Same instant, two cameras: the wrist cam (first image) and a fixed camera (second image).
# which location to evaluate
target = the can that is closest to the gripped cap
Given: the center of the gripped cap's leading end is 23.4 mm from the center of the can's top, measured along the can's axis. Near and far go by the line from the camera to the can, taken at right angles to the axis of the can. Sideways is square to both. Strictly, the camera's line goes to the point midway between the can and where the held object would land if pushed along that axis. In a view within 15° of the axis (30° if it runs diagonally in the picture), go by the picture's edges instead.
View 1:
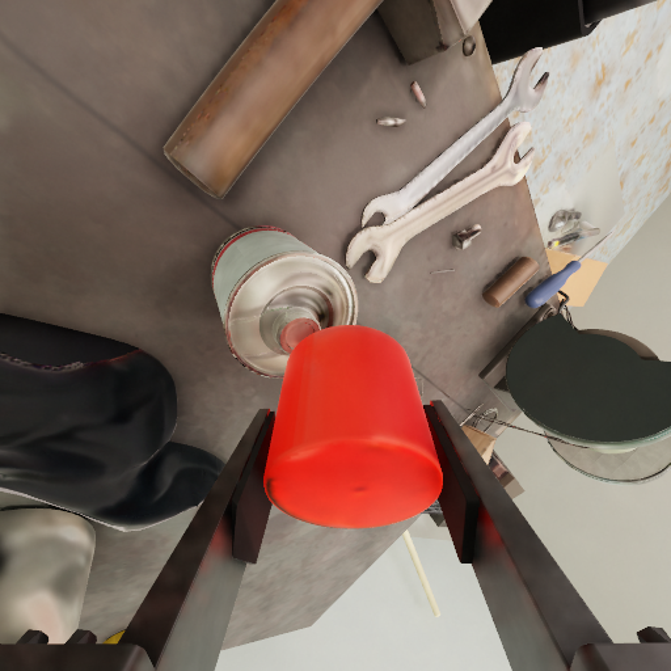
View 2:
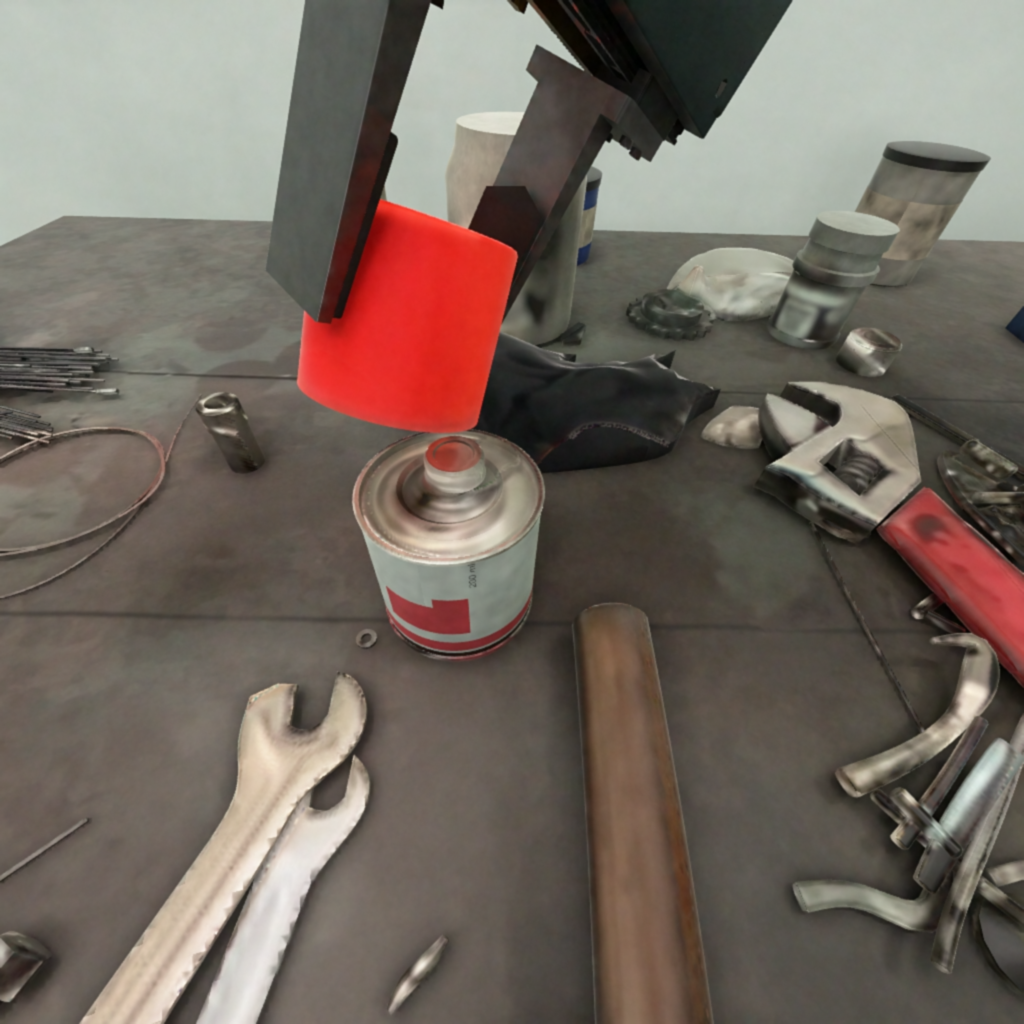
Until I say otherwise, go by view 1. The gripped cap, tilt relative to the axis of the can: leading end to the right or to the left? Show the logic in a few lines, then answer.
Leading end at [348, 376]
50 mm back along its center line: [352, 489]
If it were straight, that would be at [420, 467]
The difference has a component of 66.9 px to the left
At about 3.22 px/mm, that's 66.9 / 3.22 = 20.8 mm
Its rear end leans asin(20.8 / 50) = 25° that way, so its leading end points to the right
Answer: Right
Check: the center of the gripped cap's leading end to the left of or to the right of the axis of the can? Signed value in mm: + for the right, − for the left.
6.4
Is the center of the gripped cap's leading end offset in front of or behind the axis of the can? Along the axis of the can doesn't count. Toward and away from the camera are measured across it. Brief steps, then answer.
View 1: leading end at [348, 376], can at [300, 336]
View 2: leading end at [392, 398], can at [453, 453]
Let g be the gap along the axis, d the offset away from view 1's camera, and s the offset to the right in view 1
s ≈ 6.4 mm
In view 1 it looks 27.1 mm out along the axis: 0.57 g + 0.82 d - 0.03 s = 27.1
In view 2 it looks -18.1 mm across the axis (right is positive): -0.91 d - 0.42 s = -18.1
Solving: g = 23.5 mm, d = 16.9 mm
Answer: Behind
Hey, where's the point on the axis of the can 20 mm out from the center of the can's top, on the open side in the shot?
[316, 358]
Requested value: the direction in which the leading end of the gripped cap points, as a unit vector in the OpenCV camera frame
[0.01, -0.58, 0.81]
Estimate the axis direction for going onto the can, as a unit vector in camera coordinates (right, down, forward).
[-0.42, -0.46, 0.78]
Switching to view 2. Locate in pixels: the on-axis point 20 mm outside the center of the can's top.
[450, 406]
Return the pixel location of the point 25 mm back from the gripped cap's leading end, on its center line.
[406, 318]
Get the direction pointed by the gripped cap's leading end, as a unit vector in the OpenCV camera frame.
[-0.28, 0.86, 0.42]
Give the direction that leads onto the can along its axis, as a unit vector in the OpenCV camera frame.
[-0.03, 0.67, 0.74]
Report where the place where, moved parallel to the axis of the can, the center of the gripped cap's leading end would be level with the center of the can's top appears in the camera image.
[402, 454]
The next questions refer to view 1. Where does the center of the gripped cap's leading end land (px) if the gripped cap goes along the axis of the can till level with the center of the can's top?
[327, 350]
